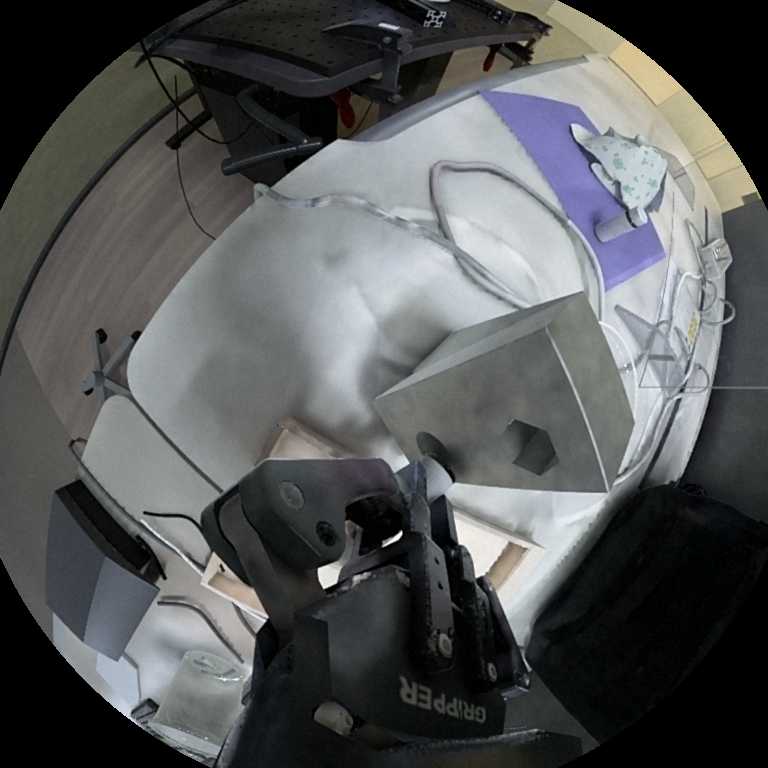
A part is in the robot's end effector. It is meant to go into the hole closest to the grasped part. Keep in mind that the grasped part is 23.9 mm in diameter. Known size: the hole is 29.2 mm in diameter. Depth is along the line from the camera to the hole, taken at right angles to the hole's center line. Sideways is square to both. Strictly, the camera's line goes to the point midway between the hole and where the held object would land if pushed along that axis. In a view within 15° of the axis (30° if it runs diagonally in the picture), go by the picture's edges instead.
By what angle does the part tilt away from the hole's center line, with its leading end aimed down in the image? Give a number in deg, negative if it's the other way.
-1.5
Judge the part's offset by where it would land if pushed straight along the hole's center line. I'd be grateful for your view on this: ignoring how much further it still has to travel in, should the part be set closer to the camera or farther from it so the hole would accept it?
farther
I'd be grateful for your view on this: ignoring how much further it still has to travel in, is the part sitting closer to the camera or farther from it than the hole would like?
closer
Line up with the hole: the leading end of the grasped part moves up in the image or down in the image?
Up
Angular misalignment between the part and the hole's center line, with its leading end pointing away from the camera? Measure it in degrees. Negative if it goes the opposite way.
-9.9
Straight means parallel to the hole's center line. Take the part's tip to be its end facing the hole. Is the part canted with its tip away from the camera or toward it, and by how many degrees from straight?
Tip toward the camera, 9.9°
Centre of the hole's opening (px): (433, 452)
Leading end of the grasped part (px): (442, 466)
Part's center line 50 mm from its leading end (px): (375, 525)
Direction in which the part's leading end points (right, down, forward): [0.76, -0.57, 0.31]
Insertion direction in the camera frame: [0.76, -0.47, 0.45]
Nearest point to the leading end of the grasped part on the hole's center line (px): (429, 455)
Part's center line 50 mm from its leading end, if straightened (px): (375, 523)
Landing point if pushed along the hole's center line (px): (446, 463)
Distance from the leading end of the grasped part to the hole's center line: 10.1 mm
